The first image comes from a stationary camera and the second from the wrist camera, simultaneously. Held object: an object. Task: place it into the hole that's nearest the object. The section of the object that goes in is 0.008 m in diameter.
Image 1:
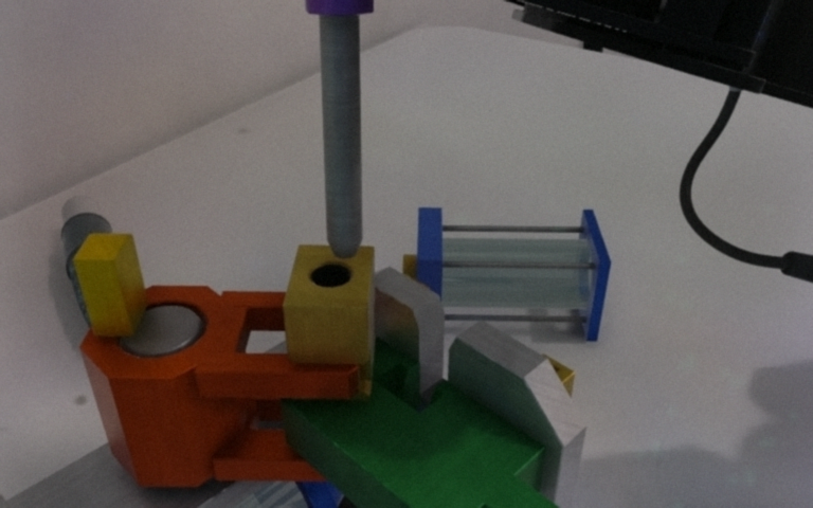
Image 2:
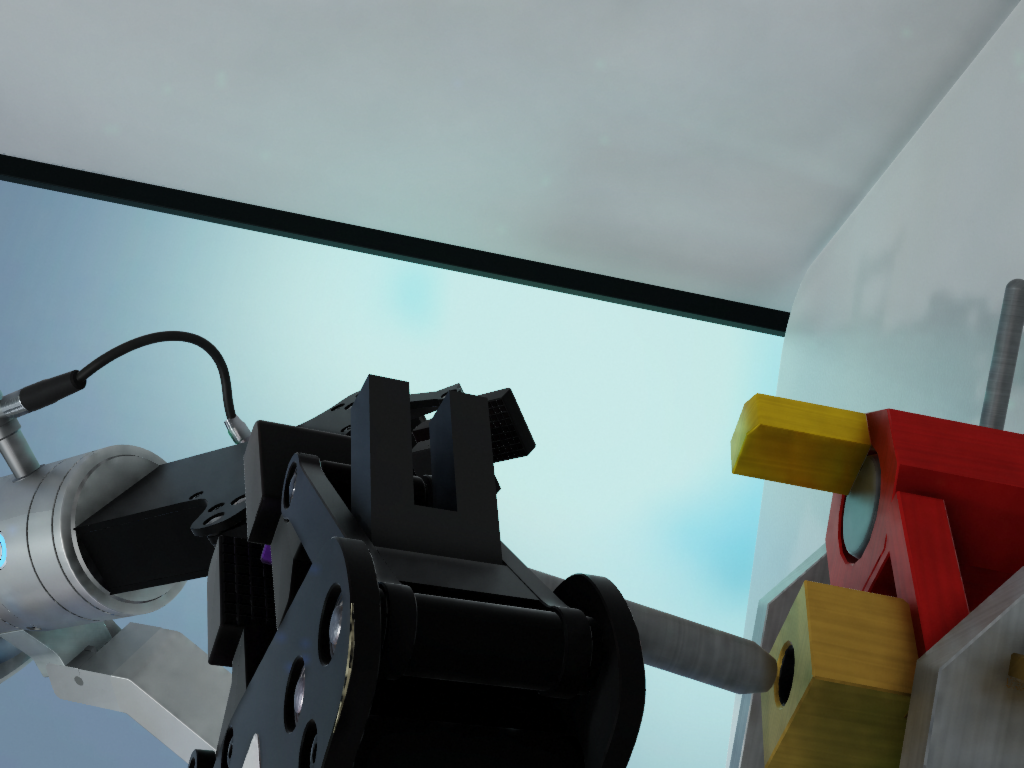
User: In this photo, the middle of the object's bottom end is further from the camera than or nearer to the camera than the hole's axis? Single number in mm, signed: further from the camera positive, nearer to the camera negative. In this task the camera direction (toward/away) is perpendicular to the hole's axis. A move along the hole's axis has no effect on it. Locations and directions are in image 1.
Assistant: 2.6
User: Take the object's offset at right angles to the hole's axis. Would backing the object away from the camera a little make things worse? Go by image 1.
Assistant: Yes
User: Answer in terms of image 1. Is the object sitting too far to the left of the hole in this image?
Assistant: No
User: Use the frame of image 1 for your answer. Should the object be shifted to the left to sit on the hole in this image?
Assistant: Yes
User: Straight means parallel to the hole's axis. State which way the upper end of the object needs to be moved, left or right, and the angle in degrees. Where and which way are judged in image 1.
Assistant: Left, 2 degrees
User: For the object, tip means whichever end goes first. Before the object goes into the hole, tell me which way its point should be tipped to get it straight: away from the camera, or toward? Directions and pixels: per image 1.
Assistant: Away
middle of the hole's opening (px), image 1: [331, 274]
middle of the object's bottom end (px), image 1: [345, 255]
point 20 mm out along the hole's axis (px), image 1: [325, 196]
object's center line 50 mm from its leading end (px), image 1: [339, 23]
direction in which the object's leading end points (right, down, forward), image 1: [-0.01, 0.92, 0.39]
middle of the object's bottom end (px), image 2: [770, 675]
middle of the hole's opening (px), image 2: [784, 675]
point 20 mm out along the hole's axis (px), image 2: [655, 649]
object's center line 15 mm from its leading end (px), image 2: [677, 645]
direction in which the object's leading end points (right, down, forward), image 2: [0.94, 0.33, 0.13]
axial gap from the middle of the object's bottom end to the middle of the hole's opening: 3.2 mm
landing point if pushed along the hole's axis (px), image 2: [791, 679]
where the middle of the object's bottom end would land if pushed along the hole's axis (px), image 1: [345, 266]
